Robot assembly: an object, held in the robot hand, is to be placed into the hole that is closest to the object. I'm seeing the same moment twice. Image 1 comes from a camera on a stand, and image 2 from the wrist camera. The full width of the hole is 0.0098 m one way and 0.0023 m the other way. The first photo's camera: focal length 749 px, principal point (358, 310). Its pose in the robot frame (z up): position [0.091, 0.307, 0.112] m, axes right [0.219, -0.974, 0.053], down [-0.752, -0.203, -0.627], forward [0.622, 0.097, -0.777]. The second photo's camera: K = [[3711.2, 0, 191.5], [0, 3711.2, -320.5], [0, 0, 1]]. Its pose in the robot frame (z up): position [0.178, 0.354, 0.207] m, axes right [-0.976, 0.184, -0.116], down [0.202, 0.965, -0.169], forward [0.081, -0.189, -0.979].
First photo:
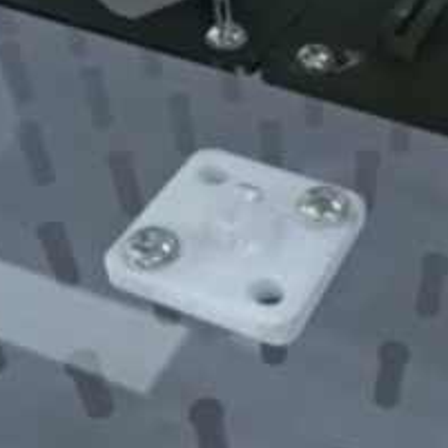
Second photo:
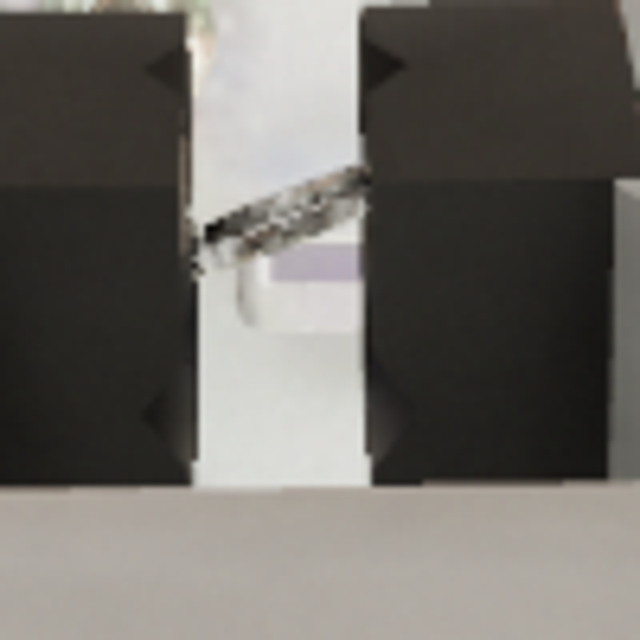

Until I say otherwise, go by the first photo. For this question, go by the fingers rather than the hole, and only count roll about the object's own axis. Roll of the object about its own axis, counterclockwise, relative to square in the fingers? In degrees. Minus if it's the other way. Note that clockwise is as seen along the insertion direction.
20
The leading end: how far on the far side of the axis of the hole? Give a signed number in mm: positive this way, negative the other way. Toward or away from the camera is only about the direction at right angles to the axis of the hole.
0.2
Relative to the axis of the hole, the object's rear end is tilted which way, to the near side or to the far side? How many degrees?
near side, 5°
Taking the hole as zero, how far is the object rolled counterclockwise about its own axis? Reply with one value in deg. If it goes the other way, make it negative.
20
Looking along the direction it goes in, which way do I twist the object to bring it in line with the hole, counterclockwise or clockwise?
Twist it 20° clockwise.
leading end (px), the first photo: (227, 41)
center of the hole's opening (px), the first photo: (239, 205)
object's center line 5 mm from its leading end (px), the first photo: (223, 13)
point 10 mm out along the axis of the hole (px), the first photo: (235, 165)
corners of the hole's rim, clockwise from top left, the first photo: (245, 188), (256, 191), (232, 223), (221, 219)
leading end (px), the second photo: (281, 239)
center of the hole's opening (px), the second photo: (352, 261)
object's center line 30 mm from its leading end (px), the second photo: (280, 209)
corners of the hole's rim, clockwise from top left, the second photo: (259, 241), (445, 237), (446, 281), (260, 285)
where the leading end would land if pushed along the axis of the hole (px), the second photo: (343, 254)
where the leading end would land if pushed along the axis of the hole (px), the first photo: (242, 204)
